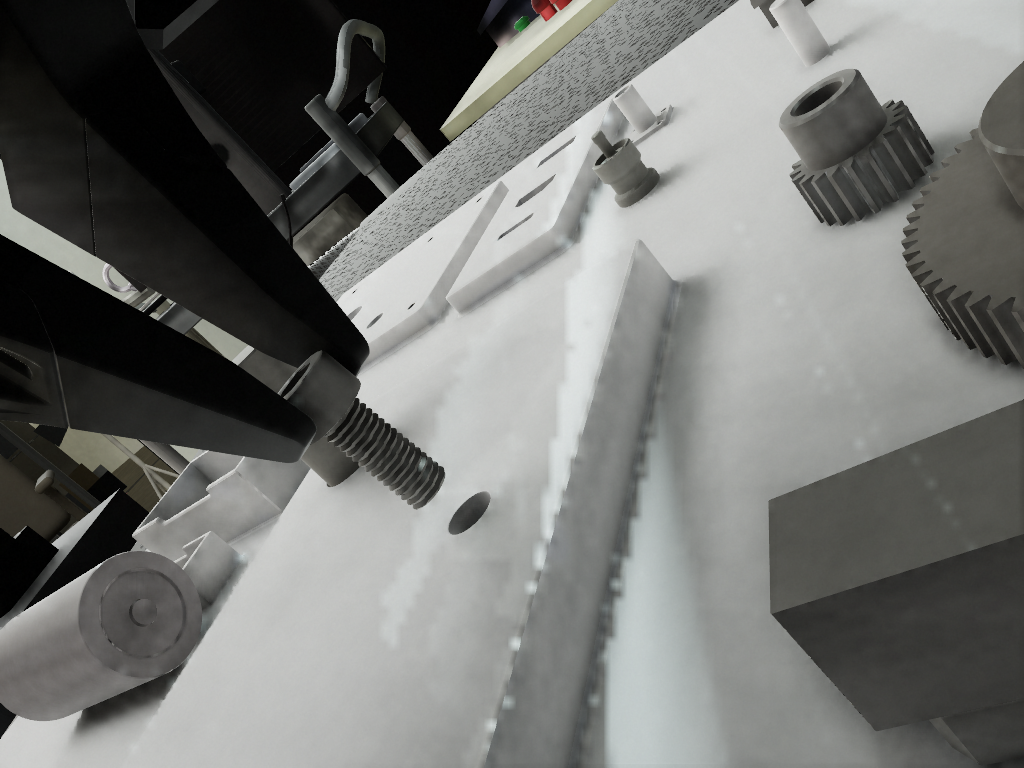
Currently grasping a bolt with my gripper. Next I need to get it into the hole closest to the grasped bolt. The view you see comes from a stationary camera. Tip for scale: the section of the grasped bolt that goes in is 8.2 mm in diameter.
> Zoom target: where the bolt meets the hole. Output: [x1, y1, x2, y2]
[250, 330, 550, 630]
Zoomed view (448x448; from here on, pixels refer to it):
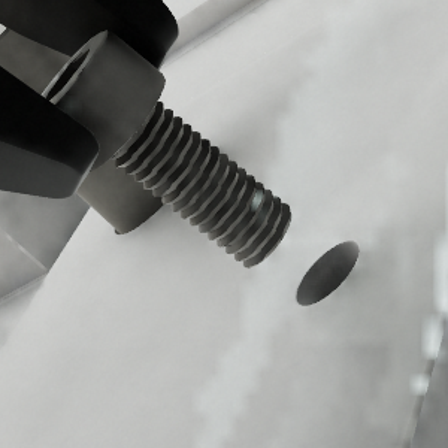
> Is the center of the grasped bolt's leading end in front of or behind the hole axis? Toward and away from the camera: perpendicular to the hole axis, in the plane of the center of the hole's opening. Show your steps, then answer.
Leading end at (269,238), hole at (327,272)
Gap along the axis ≈ 7.2 mm
Pushed straight in, it lands at (312,279)
Its miss has a component of 5.1 px away from the viewer
Scale that way ≈ 3.62 px/mm
Offset = 5.1 / 3.62 = 1.4 mm
So: behind
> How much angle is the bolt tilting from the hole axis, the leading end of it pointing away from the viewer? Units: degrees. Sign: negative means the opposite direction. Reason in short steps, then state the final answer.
If it were straight, the bolt would be seen about 69° from end-on
It's seen about 70° from end-on
Its back end leans 70 - 69 = 1° away from the viewer, so its leading end points toward the viewer
So: -1
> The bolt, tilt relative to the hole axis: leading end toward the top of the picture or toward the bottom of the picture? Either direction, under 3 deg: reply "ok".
up
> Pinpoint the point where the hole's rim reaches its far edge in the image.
(315,261)
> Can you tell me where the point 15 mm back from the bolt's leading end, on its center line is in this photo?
(164,154)
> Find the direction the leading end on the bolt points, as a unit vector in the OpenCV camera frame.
[0.71, 0.63, 0.33]
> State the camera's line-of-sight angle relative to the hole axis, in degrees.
66
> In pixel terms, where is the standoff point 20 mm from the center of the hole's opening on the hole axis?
(202,150)
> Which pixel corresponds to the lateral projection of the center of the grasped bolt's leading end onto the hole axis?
(283,229)
